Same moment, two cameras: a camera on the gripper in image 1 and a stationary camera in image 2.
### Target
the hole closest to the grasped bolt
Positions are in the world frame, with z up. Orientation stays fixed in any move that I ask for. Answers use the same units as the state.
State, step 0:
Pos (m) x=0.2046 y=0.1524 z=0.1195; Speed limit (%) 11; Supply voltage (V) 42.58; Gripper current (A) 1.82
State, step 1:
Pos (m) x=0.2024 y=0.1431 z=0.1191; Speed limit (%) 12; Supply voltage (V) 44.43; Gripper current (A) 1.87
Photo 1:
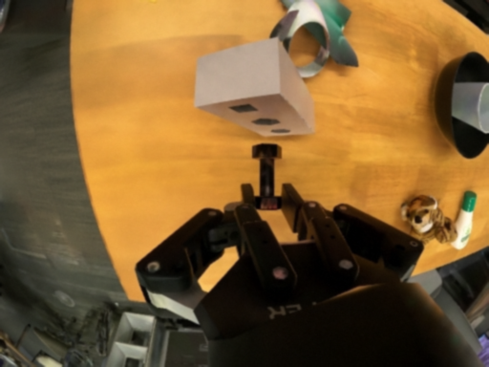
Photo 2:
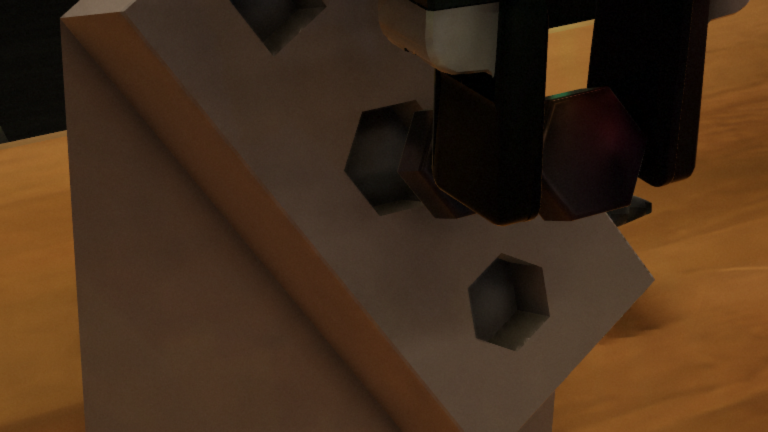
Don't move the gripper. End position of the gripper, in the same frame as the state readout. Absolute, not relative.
x=0.2024 y=0.1431 z=0.1191
